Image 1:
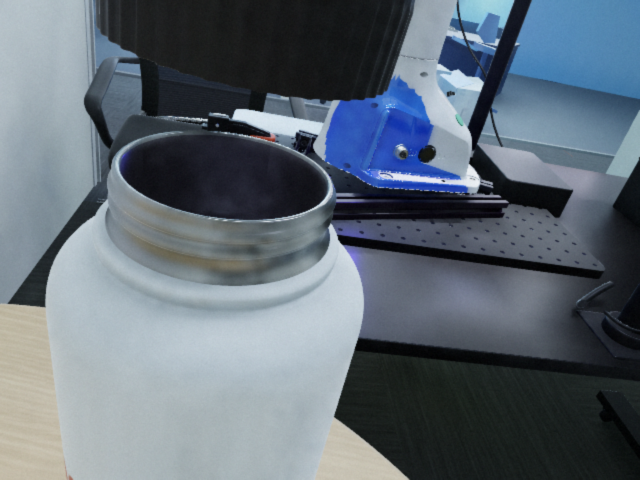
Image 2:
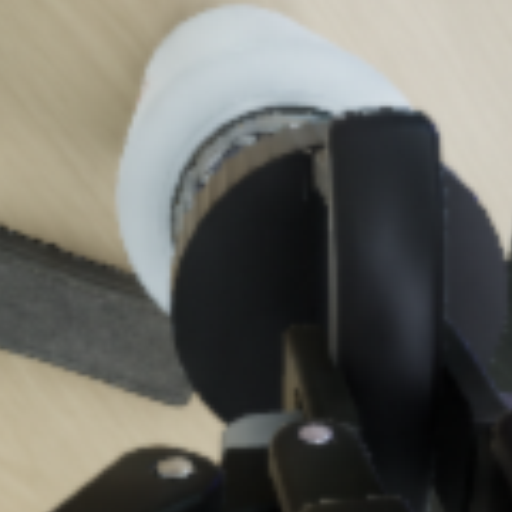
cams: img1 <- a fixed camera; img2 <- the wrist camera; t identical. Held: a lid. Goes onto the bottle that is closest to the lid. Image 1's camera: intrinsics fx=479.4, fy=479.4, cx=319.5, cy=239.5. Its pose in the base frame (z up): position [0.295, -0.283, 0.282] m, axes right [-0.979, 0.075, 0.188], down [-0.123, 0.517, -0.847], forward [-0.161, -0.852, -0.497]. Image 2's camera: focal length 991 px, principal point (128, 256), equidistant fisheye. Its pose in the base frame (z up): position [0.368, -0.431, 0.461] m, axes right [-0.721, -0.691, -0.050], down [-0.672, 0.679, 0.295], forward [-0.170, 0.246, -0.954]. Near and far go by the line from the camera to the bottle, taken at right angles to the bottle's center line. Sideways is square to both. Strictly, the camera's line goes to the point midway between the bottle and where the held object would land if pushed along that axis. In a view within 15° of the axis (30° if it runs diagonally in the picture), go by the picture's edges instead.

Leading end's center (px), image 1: (251, 50)
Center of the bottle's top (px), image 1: (229, 168)
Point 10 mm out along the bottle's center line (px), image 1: (232, 132)
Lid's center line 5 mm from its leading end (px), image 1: (255, 28)
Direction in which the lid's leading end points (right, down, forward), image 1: [-0.23, 0.83, 0.51]
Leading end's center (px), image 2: (329, 274)
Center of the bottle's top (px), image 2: (294, 238)
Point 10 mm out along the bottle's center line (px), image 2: (299, 250)
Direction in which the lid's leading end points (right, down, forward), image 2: [0.04, -0.34, 0.94]
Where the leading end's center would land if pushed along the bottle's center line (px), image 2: (311, 235)
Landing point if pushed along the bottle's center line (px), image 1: (238, 164)

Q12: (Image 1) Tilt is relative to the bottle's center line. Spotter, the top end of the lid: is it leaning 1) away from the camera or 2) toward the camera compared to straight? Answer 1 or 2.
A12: 2

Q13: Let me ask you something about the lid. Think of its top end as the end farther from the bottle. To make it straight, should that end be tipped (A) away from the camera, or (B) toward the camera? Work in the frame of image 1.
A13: A

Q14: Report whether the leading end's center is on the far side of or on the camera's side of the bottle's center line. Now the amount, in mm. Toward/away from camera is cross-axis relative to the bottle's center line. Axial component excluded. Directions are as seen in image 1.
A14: Far side, 3.3 mm

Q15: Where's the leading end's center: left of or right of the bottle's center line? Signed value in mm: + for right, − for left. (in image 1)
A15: 2.5

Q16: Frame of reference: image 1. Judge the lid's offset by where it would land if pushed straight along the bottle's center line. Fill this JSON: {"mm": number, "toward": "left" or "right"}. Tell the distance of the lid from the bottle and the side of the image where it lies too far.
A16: {"mm": 2.5, "toward": "right"}

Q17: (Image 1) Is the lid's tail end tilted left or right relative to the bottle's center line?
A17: Right
